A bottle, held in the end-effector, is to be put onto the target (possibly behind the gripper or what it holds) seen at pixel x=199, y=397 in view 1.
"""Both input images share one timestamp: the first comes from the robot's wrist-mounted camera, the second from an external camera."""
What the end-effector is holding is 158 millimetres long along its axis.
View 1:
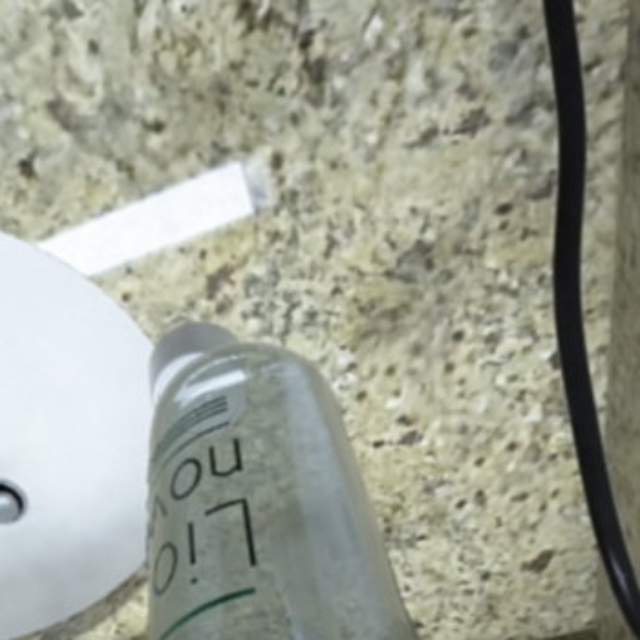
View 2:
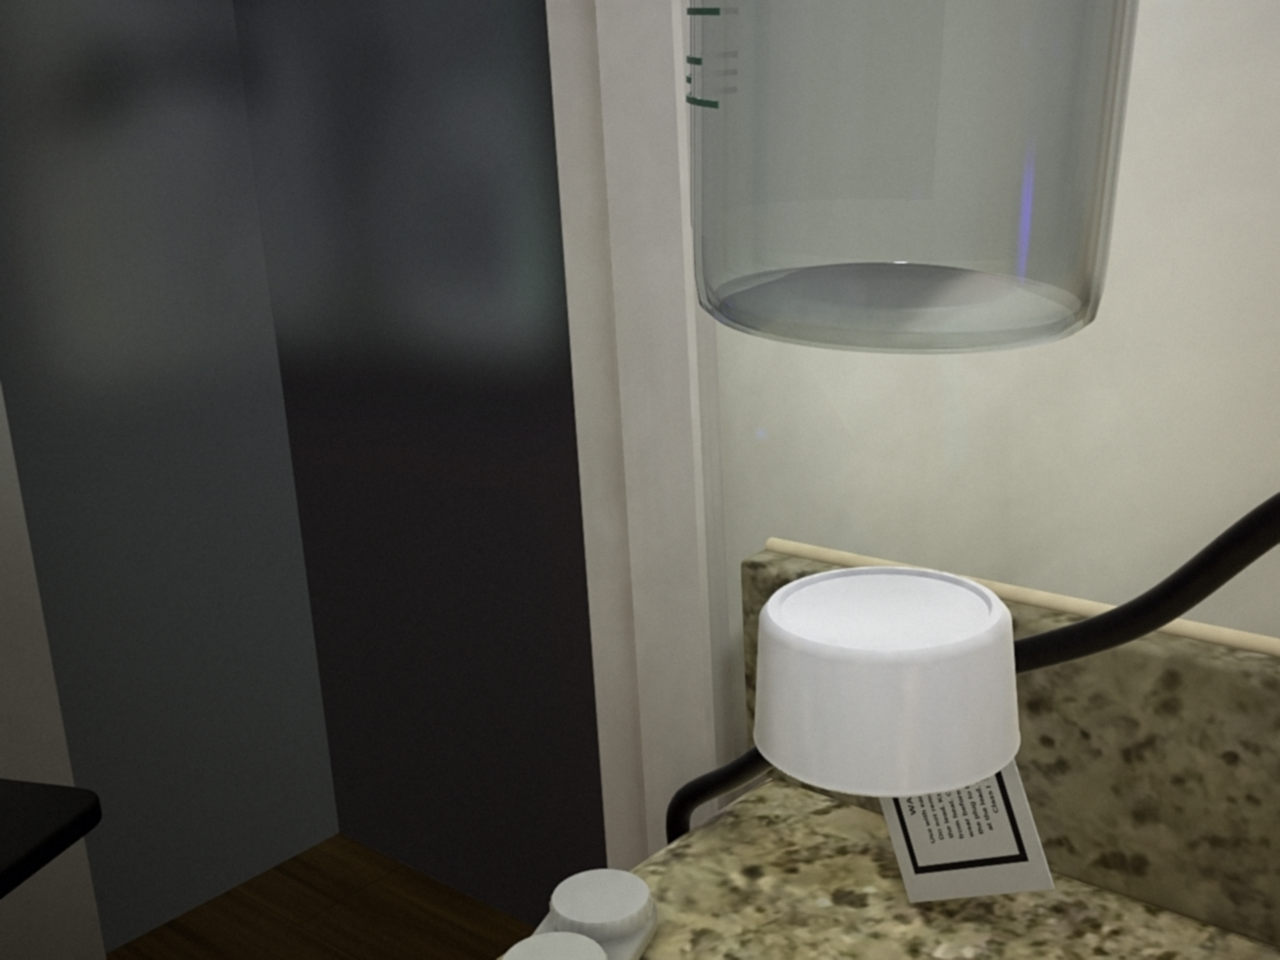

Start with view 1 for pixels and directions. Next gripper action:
Tilt the bottle's tail end 4° toward the camera, pivoting on its leading end. Shift the bottle 13 mm left and 10 mm away from the camera. Then slide it straight on.

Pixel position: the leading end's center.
(242, 424)

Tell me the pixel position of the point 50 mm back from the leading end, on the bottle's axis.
(259, 536)

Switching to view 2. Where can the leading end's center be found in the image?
(893, 312)

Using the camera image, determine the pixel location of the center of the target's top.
(883, 604)

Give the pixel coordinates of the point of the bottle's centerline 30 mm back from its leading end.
(905, 90)

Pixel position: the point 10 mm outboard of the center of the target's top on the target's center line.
(883, 534)

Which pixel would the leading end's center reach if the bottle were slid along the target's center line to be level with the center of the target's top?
(895, 565)

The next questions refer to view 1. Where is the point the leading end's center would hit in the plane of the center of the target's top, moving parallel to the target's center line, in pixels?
(234, 366)
